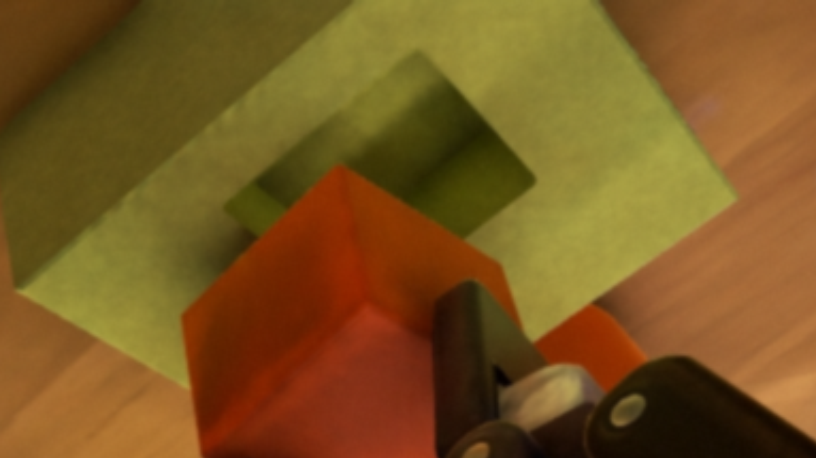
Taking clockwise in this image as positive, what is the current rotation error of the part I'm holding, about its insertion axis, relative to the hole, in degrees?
-10°
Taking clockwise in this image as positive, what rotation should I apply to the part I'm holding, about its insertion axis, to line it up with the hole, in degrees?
+10°
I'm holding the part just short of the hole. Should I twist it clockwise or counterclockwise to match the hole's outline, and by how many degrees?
Clockwise, 10 degrees.
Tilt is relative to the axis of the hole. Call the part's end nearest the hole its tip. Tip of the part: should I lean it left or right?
Left.
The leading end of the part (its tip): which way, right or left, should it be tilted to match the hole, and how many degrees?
Left, 6°
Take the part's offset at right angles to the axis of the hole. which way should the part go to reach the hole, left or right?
right
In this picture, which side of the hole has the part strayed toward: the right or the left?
It has strayed toward the left.
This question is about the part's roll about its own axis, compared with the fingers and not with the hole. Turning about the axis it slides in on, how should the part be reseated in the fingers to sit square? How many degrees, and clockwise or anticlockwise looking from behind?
10 degrees clockwise
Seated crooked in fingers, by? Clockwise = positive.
-10°
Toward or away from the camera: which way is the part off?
Away from the camera
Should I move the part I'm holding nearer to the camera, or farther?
I should move it nearer.
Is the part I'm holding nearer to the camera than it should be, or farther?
It's farther than it should be.
